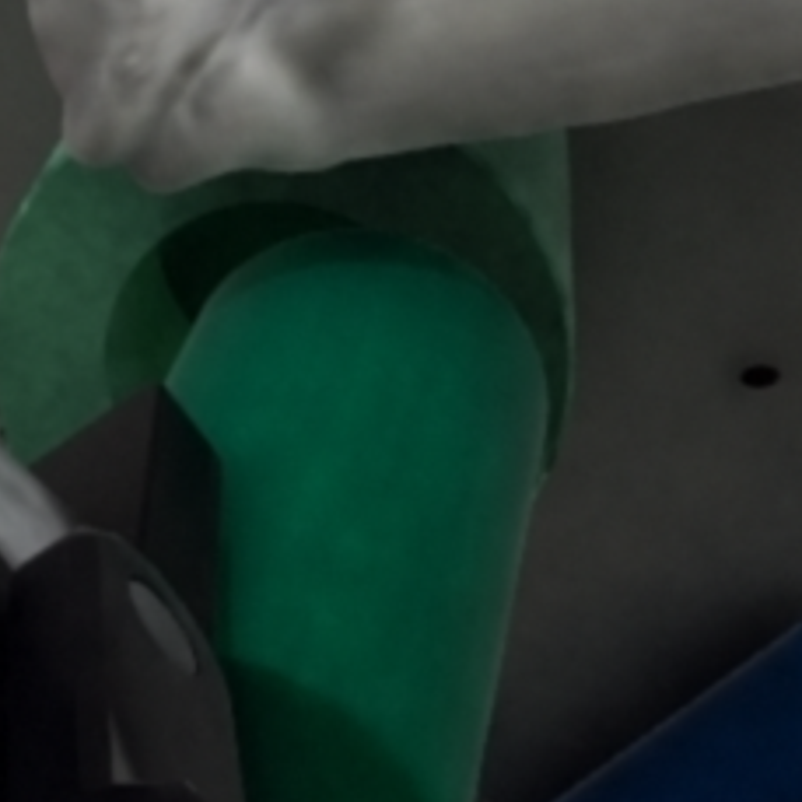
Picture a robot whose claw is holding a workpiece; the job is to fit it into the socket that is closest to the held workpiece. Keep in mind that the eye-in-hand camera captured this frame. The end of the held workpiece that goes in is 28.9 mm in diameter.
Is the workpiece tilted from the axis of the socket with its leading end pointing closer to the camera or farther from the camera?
closer
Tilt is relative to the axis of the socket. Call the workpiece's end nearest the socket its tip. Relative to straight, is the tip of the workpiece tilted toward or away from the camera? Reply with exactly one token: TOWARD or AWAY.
TOWARD
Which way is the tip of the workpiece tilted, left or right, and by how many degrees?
Right, 4 degrees
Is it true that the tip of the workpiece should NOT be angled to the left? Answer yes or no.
no
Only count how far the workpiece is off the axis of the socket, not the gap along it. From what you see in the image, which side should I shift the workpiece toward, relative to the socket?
The left
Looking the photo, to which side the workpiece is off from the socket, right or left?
Right
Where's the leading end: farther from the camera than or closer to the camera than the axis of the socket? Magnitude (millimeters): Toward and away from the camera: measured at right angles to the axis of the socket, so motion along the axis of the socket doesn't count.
7 mm closer
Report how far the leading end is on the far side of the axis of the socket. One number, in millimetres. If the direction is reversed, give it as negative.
-7
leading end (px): (364, 396)
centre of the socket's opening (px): (275, 365)
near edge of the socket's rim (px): (309, 204)
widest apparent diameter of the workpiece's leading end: 368 px
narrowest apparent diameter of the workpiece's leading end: 323 px
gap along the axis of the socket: 19 mm
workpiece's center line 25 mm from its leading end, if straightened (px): (340, 536)
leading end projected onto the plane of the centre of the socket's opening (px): (379, 309)
